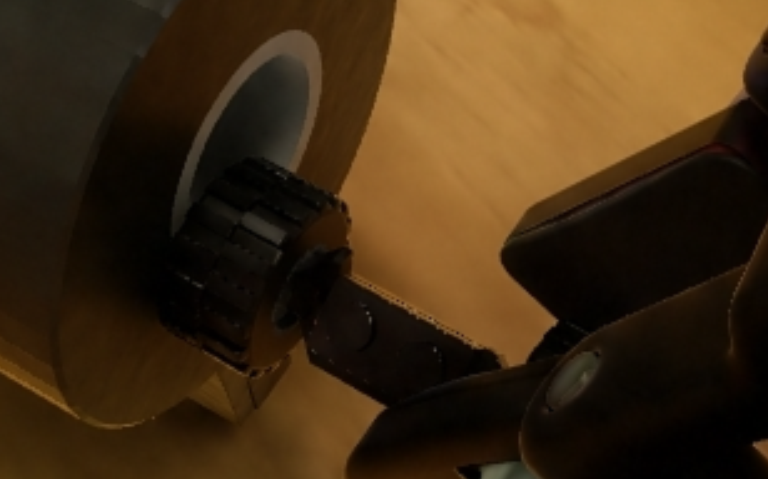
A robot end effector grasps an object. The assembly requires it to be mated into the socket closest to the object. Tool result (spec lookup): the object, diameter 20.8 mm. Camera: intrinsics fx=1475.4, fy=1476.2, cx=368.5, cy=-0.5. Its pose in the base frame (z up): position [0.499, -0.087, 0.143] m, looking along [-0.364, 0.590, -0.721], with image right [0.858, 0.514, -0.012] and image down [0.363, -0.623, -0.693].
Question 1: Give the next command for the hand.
Shift the object 10.2 mm up in the image and 1.5 mm farther from the camera. Then push it straight in.

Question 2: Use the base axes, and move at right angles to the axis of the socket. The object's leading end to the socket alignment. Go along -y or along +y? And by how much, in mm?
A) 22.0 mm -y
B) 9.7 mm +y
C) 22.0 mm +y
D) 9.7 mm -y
B

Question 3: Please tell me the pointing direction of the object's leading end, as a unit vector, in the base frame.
[-1.00, 0.03, -0.01]

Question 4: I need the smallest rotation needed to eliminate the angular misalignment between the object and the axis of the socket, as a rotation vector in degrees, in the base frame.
[0, 0, 2]

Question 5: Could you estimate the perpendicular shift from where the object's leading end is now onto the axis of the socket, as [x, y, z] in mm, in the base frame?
[0.0, 9.7, 3.7]

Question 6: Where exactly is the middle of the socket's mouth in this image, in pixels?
(251, 153)

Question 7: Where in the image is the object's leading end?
(213, 241)

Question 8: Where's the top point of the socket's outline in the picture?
(299, 57)

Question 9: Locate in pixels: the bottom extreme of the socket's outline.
(201, 252)

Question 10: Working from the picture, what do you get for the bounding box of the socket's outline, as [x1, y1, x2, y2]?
[186, 53, 309, 253]

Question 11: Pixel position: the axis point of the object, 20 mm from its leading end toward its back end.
(369, 328)

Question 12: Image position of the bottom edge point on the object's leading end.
(166, 329)

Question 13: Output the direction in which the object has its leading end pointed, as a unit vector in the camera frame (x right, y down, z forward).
[-0.84, -0.38, 0.39]

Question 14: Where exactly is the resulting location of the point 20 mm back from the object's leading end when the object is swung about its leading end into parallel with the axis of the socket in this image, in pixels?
(373, 324)

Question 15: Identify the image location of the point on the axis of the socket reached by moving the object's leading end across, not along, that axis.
(261, 158)
